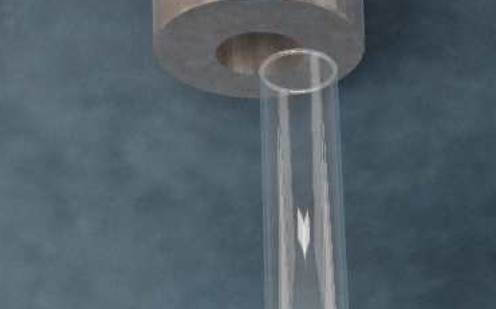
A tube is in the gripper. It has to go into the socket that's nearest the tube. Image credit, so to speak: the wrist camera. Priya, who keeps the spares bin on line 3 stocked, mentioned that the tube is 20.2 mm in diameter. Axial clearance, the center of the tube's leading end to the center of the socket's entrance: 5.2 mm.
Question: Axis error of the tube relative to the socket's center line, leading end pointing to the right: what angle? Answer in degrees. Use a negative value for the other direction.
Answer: 0

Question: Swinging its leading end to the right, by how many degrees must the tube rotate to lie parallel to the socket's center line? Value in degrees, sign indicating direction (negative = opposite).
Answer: 0

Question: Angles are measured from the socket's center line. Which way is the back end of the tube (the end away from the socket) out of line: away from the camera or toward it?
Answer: Toward it

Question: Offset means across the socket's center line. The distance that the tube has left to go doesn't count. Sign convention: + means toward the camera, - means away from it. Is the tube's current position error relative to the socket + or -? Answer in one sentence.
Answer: The error is +.

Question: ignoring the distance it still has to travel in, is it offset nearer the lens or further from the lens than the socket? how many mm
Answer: nearer the lens, 1.9 mm

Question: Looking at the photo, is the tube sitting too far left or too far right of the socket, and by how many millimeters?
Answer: Too far right, 9.8 mm

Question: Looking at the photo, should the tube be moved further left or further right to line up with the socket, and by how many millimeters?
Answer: Further left, 9.8 mm

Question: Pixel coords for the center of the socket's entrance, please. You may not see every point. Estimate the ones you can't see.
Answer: x=260, y=55

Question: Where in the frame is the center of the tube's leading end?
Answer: x=298, y=70

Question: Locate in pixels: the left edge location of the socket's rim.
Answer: x=215, y=56

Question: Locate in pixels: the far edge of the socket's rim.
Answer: x=262, y=75

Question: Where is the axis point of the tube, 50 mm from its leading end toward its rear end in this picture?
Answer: x=304, y=256

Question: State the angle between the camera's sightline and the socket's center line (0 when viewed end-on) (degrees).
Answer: 63°

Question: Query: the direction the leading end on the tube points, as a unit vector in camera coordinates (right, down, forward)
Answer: [-0.03, -0.98, 0.19]

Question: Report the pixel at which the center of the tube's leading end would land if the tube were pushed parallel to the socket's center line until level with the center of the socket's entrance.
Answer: x=297, y=50

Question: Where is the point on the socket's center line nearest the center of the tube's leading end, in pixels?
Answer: x=260, y=74

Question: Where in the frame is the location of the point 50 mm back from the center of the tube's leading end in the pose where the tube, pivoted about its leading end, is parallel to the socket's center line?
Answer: x=304, y=260

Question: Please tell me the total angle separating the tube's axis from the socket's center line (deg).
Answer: 6°
